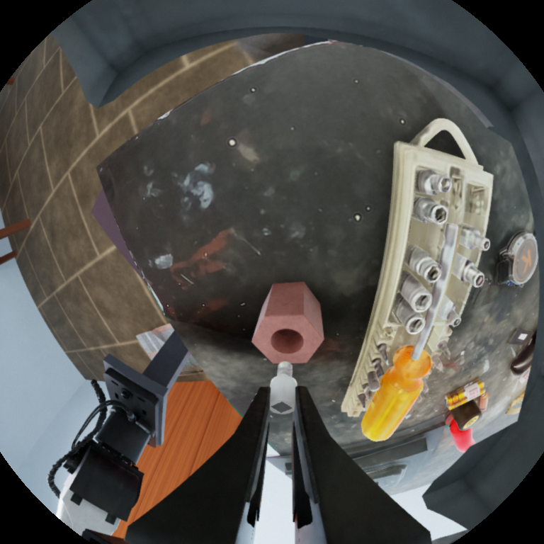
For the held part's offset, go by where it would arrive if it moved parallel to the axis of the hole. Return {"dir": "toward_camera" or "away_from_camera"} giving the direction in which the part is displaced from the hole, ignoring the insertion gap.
{"dir": "away_from_camera"}
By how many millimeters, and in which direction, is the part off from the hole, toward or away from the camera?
6.0 mm away from the camera
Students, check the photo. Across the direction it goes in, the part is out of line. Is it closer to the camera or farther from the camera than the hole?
Farther
